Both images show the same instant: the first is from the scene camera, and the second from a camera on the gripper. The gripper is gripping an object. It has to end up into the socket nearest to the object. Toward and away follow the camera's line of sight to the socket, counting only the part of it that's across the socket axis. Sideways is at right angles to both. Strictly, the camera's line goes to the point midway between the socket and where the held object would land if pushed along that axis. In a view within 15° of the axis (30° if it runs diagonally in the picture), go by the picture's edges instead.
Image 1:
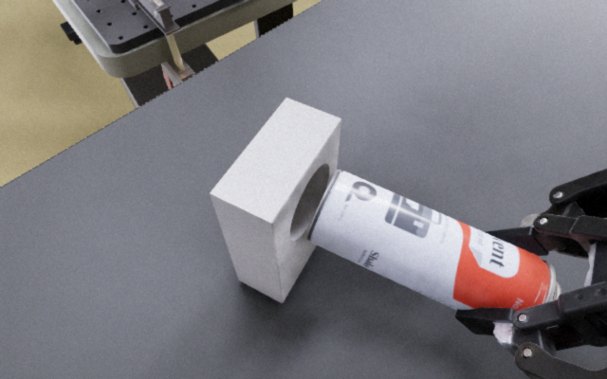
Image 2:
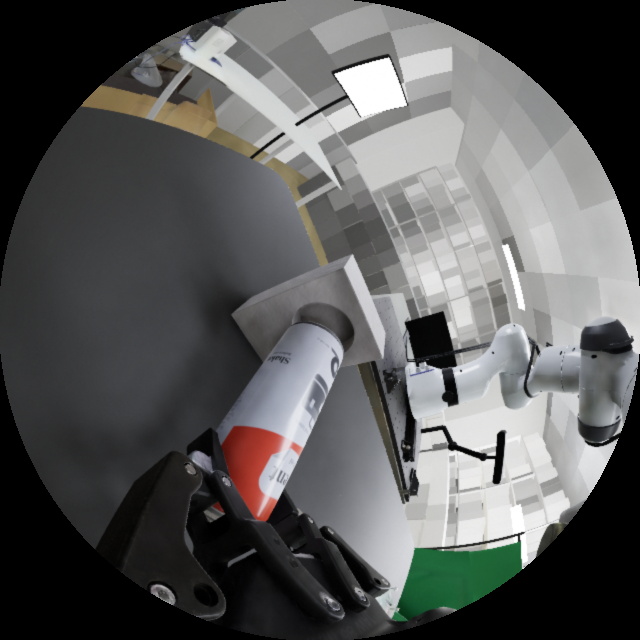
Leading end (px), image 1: (322, 204)
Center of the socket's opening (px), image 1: (310, 202)
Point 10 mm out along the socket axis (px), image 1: (324, 208)
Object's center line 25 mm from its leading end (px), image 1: (357, 219)
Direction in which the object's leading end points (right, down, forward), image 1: [-0.90, -0.41, 0.13]
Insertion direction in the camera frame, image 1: [-0.88, -0.39, 0.27]
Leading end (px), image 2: (314, 344)
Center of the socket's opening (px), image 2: (322, 331)
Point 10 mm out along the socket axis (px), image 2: (318, 338)
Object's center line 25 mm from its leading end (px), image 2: (302, 366)
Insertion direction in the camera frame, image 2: [0.29, -0.51, 0.81]
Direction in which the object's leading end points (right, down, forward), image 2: [0.36, -0.59, 0.72]
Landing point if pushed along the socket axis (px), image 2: (316, 341)
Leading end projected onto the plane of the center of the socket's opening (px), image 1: (316, 201)
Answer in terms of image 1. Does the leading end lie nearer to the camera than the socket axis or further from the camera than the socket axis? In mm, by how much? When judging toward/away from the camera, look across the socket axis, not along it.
Further, 12.2 mm
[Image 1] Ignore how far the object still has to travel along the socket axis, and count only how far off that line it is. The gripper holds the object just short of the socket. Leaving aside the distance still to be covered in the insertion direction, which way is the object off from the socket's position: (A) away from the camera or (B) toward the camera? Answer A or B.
A
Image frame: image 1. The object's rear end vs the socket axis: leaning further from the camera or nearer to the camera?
Further
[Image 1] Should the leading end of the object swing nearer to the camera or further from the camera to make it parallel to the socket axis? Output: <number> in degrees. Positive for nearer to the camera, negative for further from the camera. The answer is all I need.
-8
